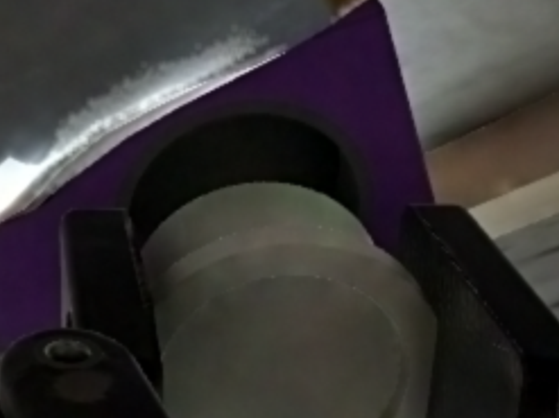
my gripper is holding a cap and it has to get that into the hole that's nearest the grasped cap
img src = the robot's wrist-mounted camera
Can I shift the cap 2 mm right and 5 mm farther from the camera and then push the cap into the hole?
No. Swing the cap's back end 2° farther from the camera, pivoting on its leading end. Then make that move, and slide it straight in.

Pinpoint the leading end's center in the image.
[253, 290]

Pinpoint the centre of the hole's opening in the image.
[244, 214]

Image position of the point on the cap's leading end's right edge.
[376, 252]

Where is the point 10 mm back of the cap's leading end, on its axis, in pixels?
[270, 342]

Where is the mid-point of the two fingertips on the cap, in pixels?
[256, 281]

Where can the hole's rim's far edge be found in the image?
[273, 302]

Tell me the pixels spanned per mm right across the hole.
7.8

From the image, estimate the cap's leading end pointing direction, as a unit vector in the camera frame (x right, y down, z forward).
[-0.03, -0.44, 0.90]

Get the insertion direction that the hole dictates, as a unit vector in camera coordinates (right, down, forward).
[-0.05, -0.46, 0.88]

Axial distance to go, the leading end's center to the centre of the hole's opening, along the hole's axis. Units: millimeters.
22 mm

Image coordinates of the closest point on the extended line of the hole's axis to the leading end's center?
[280, 320]

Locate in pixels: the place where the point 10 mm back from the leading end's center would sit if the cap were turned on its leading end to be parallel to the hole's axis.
[271, 345]

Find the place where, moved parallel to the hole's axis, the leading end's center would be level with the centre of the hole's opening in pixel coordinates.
[219, 186]
